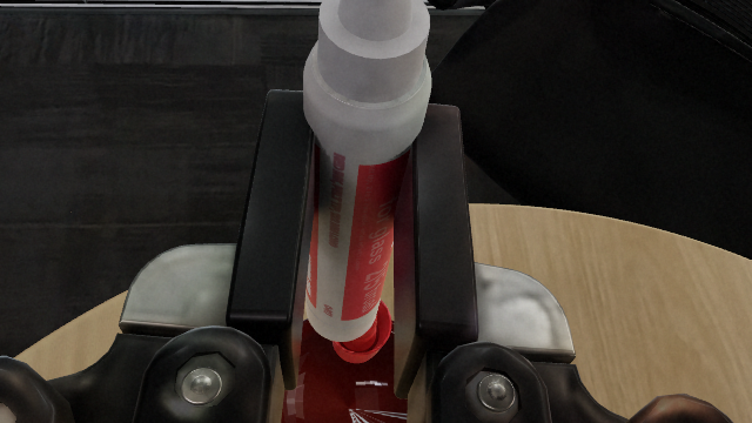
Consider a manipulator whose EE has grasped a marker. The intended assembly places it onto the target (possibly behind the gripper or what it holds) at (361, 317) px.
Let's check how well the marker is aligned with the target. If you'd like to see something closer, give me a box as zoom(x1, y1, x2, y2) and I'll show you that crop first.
zoom(260, 220, 390, 350)
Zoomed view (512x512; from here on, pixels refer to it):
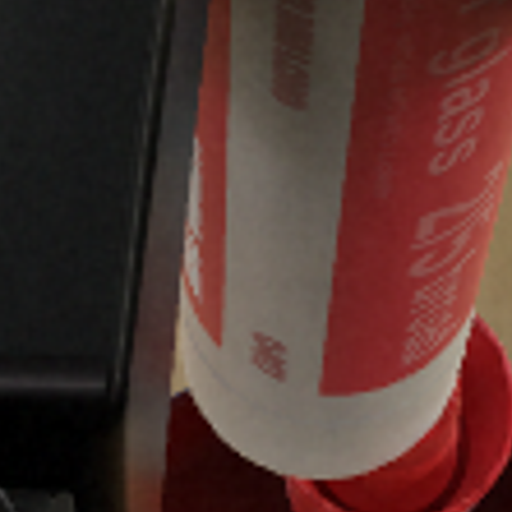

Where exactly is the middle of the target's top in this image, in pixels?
(397, 383)

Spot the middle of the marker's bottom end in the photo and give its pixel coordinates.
(321, 348)

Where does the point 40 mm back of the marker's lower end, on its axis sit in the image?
(351, 85)

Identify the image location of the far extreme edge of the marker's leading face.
(341, 221)

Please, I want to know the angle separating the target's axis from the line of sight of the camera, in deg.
16°

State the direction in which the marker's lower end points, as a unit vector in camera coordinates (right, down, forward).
[-0.09, 0.47, 0.88]

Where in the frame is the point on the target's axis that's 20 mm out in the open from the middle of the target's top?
(415, 298)

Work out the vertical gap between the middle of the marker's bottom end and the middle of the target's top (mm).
15.5 mm

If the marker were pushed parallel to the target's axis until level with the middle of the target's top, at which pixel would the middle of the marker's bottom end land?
(315, 411)

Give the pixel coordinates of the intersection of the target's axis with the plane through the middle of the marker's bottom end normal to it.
(410, 319)

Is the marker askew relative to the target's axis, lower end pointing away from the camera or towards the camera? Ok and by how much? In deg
towards, 3°

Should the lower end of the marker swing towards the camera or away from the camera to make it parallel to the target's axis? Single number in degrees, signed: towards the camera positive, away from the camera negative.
-3

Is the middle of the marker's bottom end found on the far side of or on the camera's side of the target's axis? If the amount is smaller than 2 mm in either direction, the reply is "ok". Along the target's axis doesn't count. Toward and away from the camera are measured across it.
camera's side
